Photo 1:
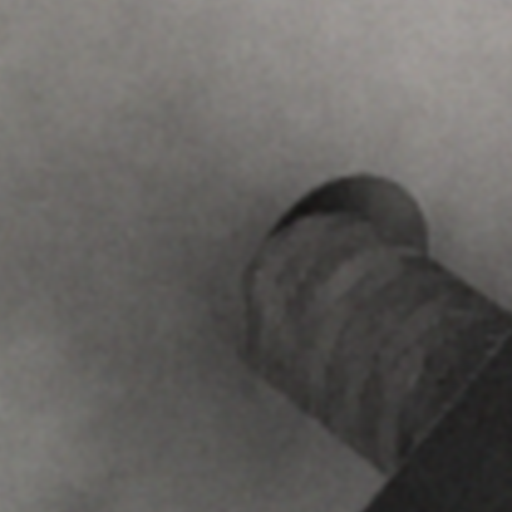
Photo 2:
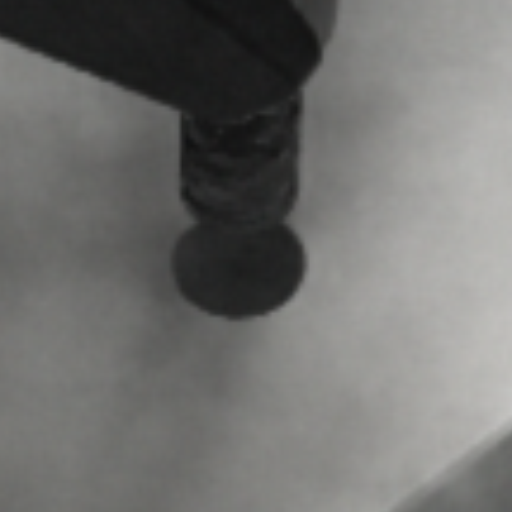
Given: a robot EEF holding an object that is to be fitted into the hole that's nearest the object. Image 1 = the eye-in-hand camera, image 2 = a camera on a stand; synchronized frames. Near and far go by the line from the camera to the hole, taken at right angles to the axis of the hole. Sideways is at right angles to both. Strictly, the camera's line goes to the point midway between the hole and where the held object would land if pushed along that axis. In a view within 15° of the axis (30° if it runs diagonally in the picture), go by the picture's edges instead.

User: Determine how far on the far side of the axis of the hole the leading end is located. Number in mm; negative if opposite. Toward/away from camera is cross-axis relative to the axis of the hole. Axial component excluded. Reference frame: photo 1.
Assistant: -3.3
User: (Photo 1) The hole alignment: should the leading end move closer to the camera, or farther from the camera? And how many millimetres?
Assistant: Farther, 3.3 mm
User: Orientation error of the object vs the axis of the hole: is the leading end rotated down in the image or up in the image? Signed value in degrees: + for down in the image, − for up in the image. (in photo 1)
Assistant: 3
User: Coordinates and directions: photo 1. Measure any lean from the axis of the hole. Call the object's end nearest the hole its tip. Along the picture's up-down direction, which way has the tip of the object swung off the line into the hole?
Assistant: Downward
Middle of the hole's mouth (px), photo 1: (342, 271)
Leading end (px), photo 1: (312, 293)
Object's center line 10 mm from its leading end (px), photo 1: (441, 388)
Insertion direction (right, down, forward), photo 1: [-0.60, -0.26, 0.76]
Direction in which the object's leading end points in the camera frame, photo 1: [-0.63, -0.23, 0.74]
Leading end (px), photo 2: (239, 189)
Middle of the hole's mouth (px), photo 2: (238, 263)
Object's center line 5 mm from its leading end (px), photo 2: (240, 146)
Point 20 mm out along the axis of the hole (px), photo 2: (231, 81)
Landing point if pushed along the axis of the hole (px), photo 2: (240, 219)
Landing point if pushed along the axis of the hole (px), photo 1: (275, 262)
